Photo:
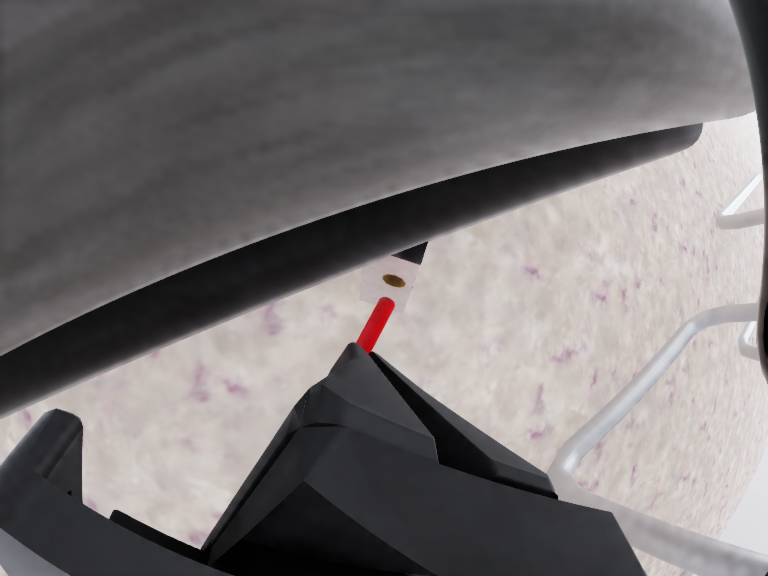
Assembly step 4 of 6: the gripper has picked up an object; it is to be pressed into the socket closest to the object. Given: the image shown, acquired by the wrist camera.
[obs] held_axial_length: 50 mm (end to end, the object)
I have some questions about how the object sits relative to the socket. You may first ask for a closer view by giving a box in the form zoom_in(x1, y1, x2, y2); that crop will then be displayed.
zoom_in(320, 240, 450, 370)
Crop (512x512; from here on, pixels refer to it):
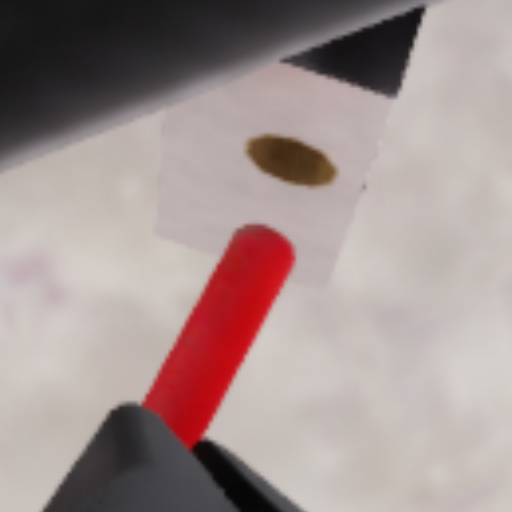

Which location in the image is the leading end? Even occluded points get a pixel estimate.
(273, 232)

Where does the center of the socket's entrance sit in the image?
(291, 161)

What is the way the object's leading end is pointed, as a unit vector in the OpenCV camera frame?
[0.46, -0.84, 0.31]

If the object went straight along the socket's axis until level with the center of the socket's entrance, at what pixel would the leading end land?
(308, 131)

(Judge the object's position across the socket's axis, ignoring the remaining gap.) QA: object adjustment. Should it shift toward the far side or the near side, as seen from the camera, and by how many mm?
Far side, 7.0 mm

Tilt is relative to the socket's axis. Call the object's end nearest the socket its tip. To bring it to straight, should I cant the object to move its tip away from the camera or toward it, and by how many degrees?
Tip away from the camera, 8°

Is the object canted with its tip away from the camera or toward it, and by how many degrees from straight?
Tip toward the camera, 8°

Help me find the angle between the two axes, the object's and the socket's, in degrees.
11°
